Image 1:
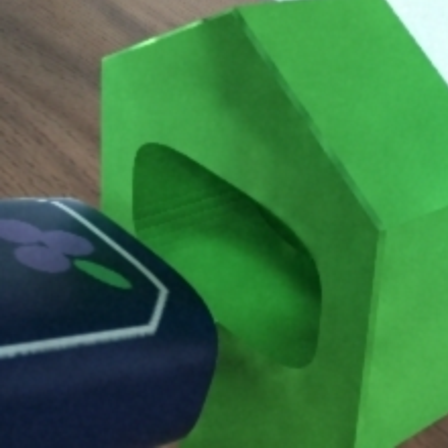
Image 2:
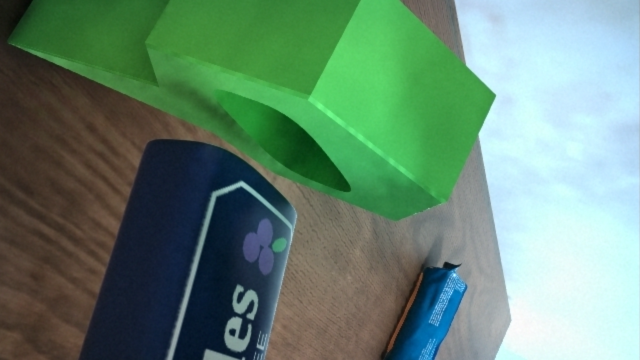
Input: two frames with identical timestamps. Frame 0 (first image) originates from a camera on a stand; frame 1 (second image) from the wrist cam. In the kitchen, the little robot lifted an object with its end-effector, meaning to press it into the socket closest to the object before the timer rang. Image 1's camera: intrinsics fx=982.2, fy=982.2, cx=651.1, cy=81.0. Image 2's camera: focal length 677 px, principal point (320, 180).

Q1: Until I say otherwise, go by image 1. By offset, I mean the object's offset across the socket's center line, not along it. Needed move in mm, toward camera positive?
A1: 6 mm

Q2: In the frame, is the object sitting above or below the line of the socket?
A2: Below

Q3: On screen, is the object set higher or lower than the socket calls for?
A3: lower

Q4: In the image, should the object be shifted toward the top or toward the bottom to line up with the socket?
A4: Toward the top

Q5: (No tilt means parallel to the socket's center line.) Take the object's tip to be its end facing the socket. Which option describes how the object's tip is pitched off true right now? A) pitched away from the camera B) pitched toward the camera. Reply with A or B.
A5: A

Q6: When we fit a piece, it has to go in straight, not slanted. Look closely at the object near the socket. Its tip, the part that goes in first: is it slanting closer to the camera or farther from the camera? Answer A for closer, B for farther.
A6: B

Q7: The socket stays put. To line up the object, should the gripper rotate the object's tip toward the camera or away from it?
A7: Rotate the tip 9° toward the camera.

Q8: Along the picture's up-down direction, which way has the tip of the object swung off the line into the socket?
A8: Downward

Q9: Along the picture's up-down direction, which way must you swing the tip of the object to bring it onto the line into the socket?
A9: Upward

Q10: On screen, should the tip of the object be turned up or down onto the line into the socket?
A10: up
